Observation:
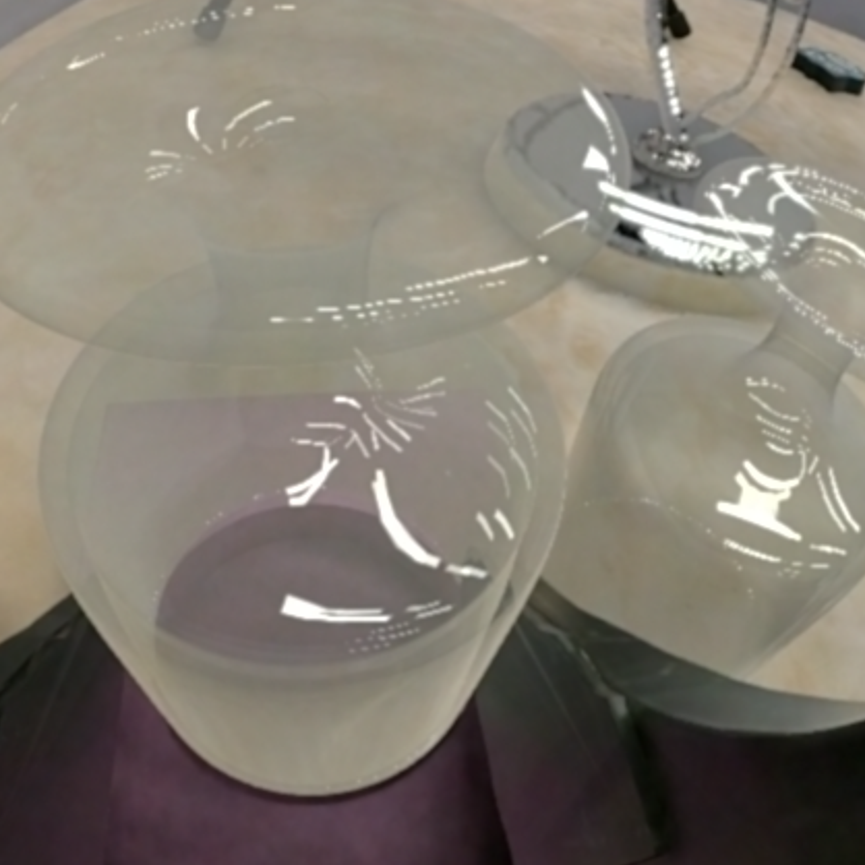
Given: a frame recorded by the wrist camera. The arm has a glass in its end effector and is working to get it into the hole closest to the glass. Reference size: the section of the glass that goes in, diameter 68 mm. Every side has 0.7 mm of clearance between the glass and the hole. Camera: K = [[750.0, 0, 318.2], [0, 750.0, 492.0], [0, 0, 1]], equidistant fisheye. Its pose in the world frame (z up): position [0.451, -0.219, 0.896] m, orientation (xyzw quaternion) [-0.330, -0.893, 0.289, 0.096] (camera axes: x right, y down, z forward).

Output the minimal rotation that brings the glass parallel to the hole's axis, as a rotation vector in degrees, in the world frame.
[3, -2, 0]
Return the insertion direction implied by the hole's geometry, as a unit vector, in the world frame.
[0.00, 0.00, -1.00]
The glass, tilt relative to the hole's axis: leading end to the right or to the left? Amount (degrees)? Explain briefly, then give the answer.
Leading end at (311, 628)
50 mm back along its center line: (303, 500)
If it were straight, that would be at (302, 481)
The difference has a component of 0.3 px to the right
At about 6.93 px/mm, that's 0.3 / 6.93 = 0.0 mm
Its tail end leans asin(0.0 / 50) = 0° that way
So: 0°
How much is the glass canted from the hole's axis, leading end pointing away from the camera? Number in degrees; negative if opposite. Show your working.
Leading end at (311, 628)
50 mm back along its center line: (303, 500)
If it were straight, that would be at (302, 481)
The difference has a component of 18.2 px nearer to the camera
At about 5.62 px/mm, that's 18.2 / 5.62 = 3.2 mm
Its tail end leans asin(3.2 / 50) = 4° that way, so its leading end points further from the camera
So: 4
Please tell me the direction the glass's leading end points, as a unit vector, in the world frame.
[-0.04, -0.05, -1.00]
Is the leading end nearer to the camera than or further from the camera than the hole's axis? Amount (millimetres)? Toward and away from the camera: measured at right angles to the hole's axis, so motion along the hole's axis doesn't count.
0.7 mm further
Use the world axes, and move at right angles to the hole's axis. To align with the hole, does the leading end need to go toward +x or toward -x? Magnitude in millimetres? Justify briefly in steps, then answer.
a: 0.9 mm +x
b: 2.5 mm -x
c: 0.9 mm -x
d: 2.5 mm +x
Move to the right ≈ -0.6 mm, along [-0.81, 0.59, 0.00]
Move further from the camera ≈ -0.7 mm, along [-0.59, -0.81, 0.00]
x: -0.6 × -0.81 + -0.7 × -0.59 = 0.9 mm
So: a
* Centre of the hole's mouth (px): (309, 641)
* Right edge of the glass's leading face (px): (476, 614)
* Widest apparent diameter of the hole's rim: 331 px
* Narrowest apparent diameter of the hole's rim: 300 px
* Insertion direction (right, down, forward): [0.02, 0.58, 0.81]
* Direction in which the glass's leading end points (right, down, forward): [0.01, 0.53, 0.85]
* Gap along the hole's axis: 4.9 mm
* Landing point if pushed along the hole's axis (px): (312, 638)
